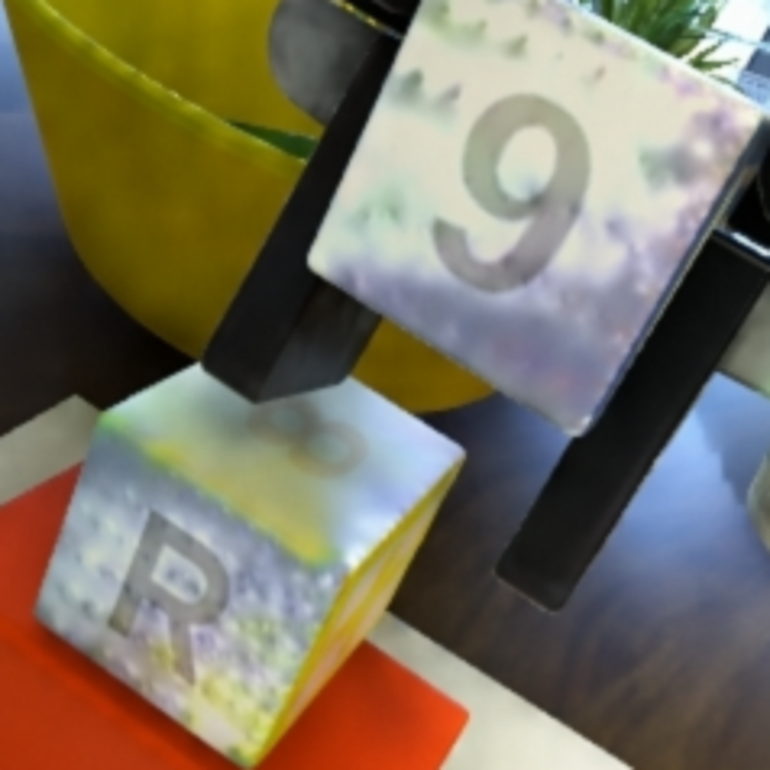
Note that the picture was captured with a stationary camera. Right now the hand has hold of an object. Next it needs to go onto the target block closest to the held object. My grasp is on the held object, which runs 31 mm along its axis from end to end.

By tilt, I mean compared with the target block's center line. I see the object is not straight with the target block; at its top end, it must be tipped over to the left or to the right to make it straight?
It must be tipped to the left.

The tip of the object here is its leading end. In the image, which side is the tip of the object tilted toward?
Left

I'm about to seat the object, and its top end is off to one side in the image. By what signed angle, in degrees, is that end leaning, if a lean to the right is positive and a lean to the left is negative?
2°

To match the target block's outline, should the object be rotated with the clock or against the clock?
against

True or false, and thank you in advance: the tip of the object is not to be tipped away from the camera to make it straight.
False

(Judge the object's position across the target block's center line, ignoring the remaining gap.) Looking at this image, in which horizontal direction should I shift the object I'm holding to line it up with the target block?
To the left.

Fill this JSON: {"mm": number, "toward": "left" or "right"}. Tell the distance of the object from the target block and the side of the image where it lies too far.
{"mm": 13.4, "toward": "right"}
